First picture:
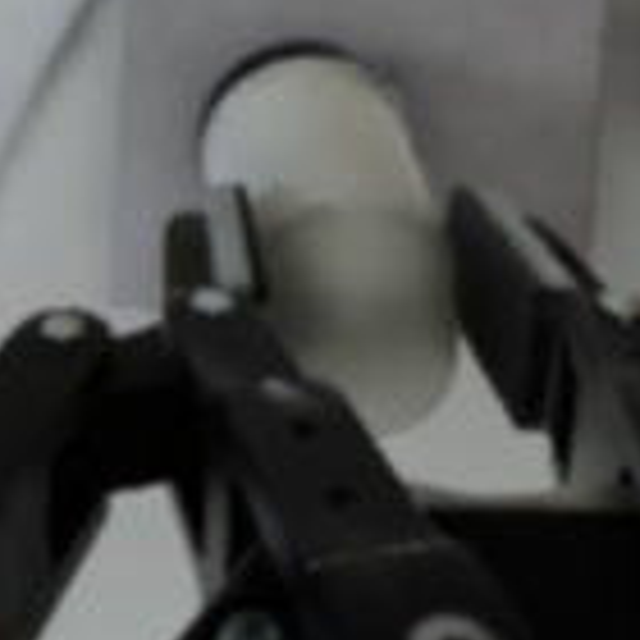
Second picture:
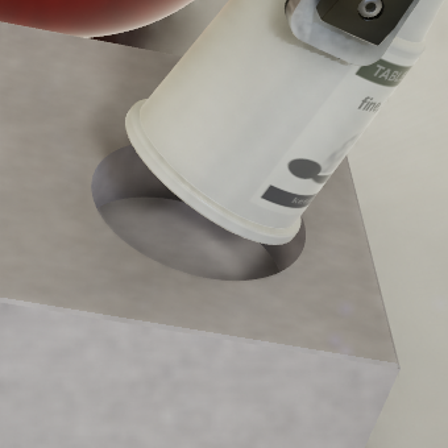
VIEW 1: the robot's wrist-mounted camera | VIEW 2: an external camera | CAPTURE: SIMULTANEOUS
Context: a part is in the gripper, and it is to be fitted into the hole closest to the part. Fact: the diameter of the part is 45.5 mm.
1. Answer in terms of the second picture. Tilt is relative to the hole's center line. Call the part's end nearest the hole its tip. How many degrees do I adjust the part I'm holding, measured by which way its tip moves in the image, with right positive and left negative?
17°
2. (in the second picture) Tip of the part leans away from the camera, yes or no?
No
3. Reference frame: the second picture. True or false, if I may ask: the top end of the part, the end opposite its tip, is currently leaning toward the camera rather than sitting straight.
False
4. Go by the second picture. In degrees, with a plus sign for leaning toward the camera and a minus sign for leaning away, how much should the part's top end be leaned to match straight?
+12°
